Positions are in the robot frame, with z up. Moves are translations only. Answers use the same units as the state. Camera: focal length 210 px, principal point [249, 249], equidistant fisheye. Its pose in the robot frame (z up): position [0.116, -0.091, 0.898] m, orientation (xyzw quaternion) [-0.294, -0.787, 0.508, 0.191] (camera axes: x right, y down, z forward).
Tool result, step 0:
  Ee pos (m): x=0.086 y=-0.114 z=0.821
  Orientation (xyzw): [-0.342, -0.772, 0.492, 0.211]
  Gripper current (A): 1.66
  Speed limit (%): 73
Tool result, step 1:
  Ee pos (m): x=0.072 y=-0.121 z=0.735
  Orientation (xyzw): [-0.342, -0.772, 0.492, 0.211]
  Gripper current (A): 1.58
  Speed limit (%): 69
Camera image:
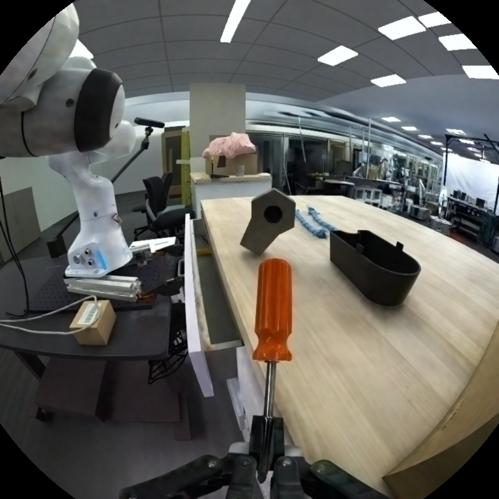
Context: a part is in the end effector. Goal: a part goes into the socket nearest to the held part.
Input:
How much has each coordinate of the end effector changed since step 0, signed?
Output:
x=-0.014 y=-0.007 z=-0.086
